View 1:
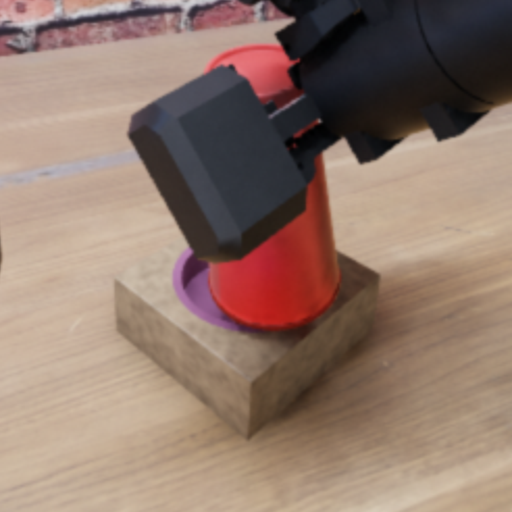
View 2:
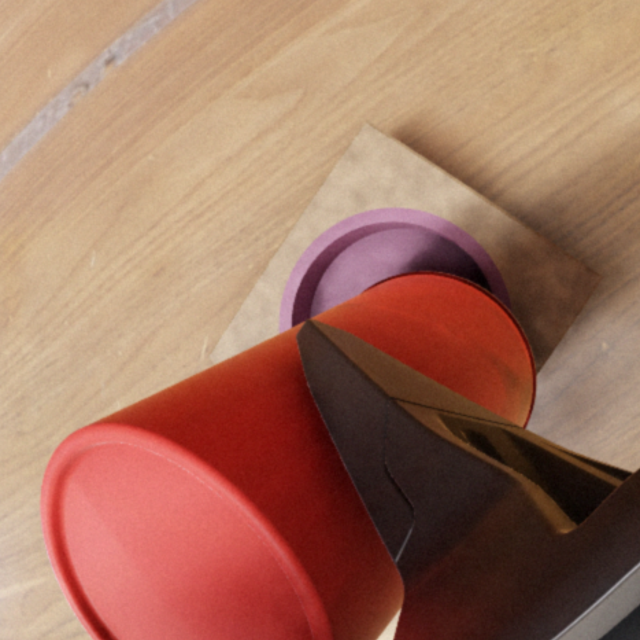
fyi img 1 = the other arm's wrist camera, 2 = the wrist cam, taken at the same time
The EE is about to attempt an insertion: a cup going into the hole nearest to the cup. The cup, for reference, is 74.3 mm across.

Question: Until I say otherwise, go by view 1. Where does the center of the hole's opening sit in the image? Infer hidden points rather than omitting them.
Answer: (248, 276)

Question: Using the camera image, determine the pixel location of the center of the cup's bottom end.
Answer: (274, 278)

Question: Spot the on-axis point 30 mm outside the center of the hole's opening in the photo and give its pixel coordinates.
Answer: (250, 235)

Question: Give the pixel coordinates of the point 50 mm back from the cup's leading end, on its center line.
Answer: (268, 210)

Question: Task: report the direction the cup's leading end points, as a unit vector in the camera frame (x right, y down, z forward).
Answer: [0.11, 0.87, 0.49]

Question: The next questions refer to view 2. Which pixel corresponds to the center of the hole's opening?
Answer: (390, 328)

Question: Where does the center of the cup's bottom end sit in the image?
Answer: (427, 378)

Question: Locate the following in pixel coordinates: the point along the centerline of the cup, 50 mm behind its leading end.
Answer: (377, 423)

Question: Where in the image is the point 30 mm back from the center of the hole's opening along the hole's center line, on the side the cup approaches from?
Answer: (370, 331)

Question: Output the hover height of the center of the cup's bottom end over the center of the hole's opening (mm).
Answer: 15 mm

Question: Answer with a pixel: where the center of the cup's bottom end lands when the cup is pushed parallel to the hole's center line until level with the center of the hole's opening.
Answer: (434, 373)

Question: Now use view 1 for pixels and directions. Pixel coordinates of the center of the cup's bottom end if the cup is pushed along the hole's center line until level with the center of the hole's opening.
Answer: (272, 299)

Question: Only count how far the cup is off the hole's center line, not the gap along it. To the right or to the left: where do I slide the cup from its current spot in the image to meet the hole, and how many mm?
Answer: To the left, 15 mm

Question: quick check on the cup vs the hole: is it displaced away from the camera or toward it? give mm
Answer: toward the camera, 18 mm

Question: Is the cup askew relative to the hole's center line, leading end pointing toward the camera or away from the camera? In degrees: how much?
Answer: Away, 6 degrees

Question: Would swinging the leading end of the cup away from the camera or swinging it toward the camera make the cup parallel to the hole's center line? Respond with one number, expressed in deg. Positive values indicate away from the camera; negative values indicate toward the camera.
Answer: -6

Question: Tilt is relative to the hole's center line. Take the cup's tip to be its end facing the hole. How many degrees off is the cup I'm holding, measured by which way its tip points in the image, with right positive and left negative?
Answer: 6°

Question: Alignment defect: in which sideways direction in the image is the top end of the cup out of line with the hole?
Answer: Left

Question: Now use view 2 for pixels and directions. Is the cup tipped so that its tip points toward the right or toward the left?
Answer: Its tip points toward the right.

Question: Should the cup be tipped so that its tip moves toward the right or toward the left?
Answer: Its tip should move toward the left.
